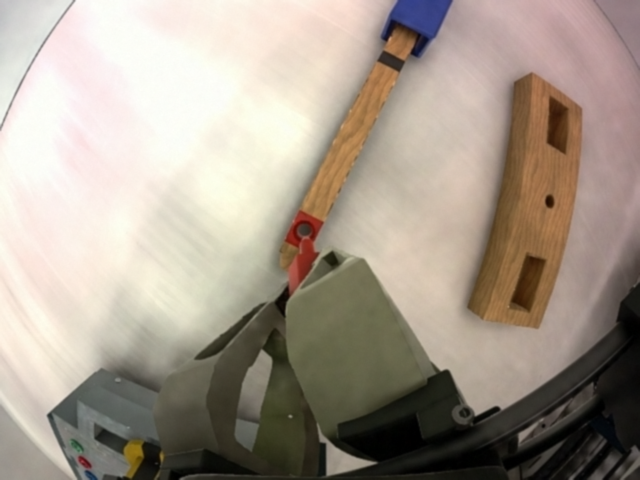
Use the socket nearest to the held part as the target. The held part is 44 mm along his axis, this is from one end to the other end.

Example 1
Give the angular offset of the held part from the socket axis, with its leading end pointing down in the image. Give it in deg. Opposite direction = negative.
-27

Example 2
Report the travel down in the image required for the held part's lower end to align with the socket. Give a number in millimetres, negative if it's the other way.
-2

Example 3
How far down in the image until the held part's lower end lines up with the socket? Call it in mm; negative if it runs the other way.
-2

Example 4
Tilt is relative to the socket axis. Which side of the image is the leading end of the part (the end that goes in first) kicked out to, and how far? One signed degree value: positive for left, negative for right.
6°

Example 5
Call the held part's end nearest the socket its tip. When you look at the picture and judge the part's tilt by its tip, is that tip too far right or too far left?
The tip is too far left.

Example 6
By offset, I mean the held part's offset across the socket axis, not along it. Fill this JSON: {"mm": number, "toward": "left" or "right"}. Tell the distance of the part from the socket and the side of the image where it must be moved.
{"mm": 2, "toward": "left"}

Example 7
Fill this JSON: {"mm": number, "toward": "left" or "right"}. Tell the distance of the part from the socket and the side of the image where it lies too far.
{"mm": 2, "toward": "right"}
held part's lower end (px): (306, 238)
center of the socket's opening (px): (303, 231)
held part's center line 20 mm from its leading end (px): (309, 264)
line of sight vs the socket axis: 7°

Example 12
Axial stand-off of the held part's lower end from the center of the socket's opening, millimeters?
Can't tell exactly from nearly end-on: about 7 to 24 mm. A look from the side would help.
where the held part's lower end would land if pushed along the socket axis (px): (307, 234)
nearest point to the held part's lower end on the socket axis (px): (302, 235)
